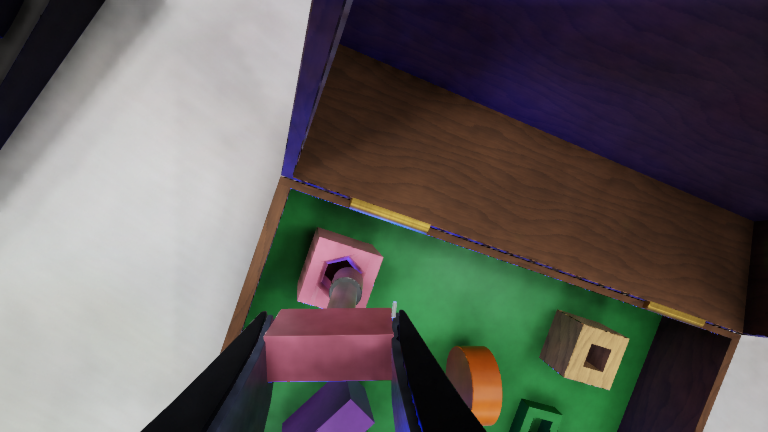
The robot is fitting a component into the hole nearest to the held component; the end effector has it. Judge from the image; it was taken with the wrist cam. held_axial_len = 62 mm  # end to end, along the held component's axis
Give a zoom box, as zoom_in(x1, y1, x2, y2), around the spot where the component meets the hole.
zoom_in(300, 230, 400, 330)
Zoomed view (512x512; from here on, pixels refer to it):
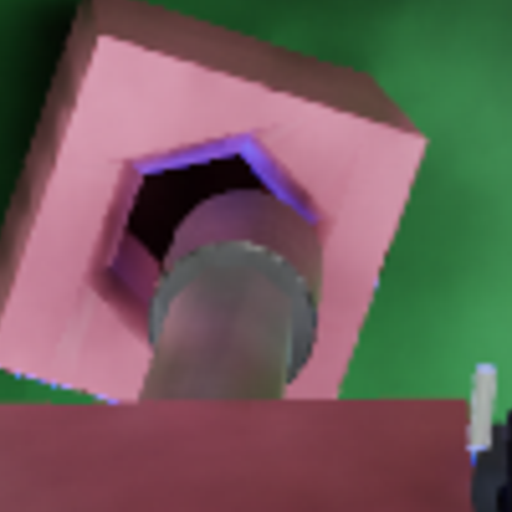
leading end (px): (246, 265)
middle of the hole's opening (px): (209, 251)
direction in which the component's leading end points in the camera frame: [-0.01, -0.13, 0.99]
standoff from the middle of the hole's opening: 3 mm
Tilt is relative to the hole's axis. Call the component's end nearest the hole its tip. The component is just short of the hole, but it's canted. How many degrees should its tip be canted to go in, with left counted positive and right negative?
+10°
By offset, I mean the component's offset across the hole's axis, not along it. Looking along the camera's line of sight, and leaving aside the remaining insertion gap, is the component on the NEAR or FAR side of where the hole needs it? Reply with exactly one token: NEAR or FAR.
FAR
